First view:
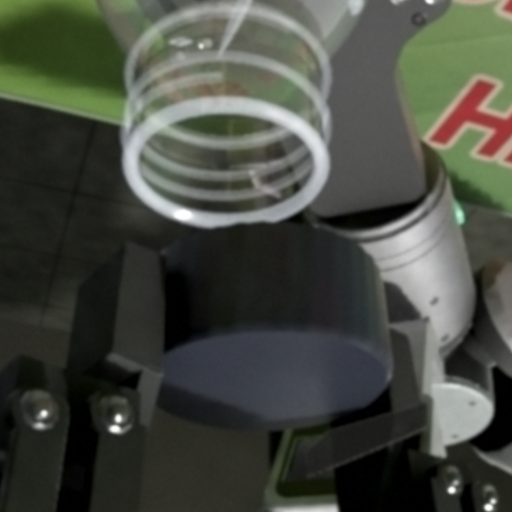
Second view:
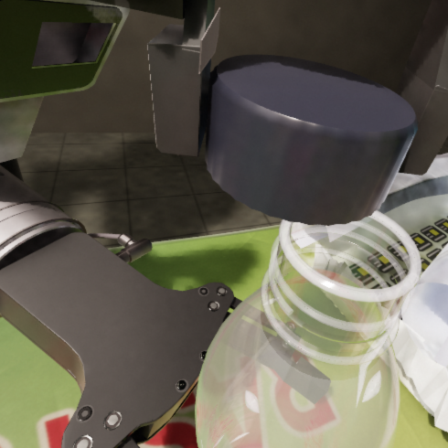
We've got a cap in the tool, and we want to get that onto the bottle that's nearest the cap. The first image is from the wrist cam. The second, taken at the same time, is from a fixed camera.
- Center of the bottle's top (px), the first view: (224, 174)
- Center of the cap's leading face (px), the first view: (262, 291)
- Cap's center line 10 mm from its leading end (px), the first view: (263, 344)
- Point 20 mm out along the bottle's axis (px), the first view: (221, 284)
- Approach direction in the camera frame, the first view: [-0.01, -0.81, 0.59]
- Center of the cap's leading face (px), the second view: (298, 164)
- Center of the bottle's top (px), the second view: (351, 237)
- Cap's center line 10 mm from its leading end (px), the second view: (308, 123)
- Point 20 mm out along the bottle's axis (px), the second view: (380, 161)
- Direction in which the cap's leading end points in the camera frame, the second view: [-0.21, 0.80, 0.57]
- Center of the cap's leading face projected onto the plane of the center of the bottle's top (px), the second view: (288, 211)
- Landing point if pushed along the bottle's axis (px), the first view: (262, 226)

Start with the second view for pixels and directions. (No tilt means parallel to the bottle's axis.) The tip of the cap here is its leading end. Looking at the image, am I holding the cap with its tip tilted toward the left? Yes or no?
Yes

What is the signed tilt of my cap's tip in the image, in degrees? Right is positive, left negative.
-2°

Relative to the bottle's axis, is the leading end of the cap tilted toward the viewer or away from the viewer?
Away

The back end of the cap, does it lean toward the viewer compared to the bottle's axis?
Yes

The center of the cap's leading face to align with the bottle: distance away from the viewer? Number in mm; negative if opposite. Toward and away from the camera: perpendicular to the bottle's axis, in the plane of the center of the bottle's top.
-3

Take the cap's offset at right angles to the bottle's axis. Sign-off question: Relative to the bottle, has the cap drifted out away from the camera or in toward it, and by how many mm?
Out away from the camera, 3 mm
